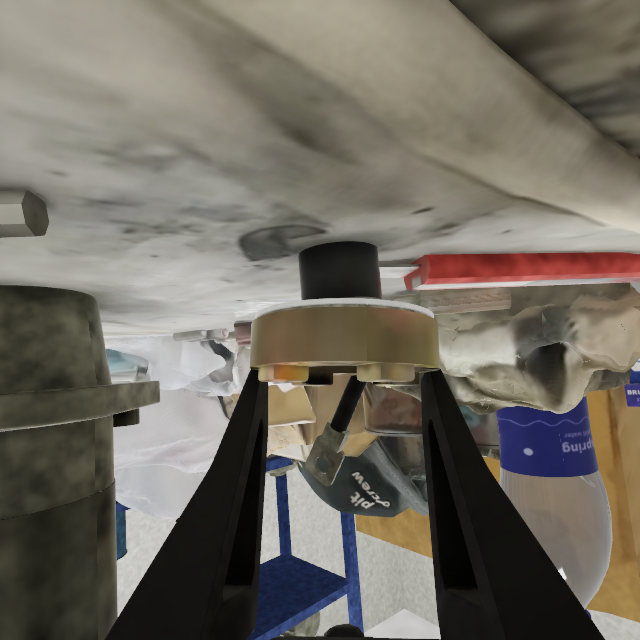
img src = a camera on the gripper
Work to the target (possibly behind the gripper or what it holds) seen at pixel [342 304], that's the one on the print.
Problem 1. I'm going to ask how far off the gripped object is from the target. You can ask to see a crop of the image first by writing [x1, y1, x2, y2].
[190, 220, 560, 590]
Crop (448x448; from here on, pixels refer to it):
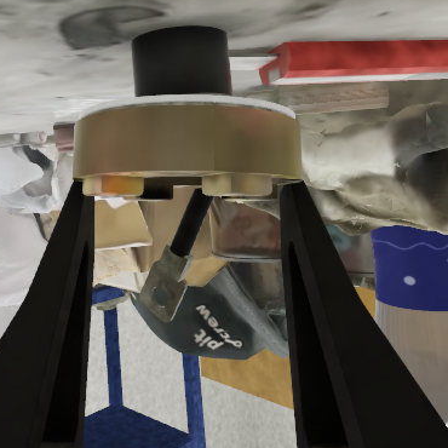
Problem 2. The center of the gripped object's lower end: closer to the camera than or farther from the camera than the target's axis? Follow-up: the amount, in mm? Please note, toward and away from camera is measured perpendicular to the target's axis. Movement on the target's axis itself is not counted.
9.7 mm closer
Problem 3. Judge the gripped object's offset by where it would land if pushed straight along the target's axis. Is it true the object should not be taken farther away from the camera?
No
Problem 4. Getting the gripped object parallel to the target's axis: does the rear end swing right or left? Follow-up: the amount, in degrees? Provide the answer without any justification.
5° right
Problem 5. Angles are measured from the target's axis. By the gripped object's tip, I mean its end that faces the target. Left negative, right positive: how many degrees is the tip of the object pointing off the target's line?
5°
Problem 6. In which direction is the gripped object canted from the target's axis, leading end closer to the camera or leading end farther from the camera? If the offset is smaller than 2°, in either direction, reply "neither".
farther
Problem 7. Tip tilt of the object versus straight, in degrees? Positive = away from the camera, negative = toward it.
+5°
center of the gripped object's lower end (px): (185, 120)
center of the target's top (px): (184, 102)
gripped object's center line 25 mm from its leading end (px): (186, 223)
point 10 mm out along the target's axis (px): (187, 139)
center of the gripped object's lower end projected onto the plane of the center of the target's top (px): (183, 96)
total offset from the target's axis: 9.7 mm
